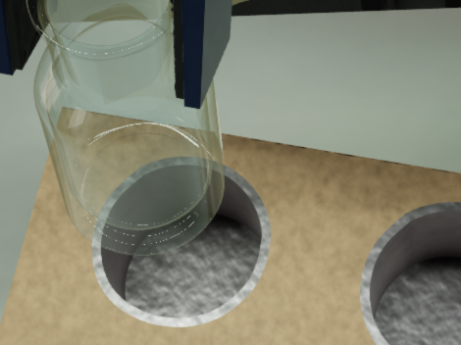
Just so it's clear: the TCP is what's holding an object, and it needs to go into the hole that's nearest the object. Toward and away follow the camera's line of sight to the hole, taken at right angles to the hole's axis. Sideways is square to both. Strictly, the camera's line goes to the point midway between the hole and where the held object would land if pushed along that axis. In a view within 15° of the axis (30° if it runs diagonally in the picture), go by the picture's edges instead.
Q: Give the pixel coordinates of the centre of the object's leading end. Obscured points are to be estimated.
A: (144, 187)
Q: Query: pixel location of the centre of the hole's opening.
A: (180, 240)
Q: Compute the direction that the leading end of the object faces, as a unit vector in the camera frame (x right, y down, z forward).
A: [0.06, 0.46, 0.88]
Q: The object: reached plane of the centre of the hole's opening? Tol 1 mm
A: No
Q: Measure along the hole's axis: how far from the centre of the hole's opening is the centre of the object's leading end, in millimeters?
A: 14 mm
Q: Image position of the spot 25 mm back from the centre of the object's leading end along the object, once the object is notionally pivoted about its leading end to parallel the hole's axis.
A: (128, 152)
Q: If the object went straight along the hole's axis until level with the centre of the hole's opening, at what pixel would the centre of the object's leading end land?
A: (152, 205)
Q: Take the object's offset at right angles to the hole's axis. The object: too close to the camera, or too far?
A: Too far
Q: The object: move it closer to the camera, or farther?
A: Closer
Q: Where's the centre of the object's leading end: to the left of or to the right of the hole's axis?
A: Left
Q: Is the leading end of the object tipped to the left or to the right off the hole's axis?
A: Left
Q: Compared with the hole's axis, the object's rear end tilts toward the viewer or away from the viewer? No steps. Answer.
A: Away
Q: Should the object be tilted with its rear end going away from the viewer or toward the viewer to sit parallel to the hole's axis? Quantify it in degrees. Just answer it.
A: 6 degrees toward
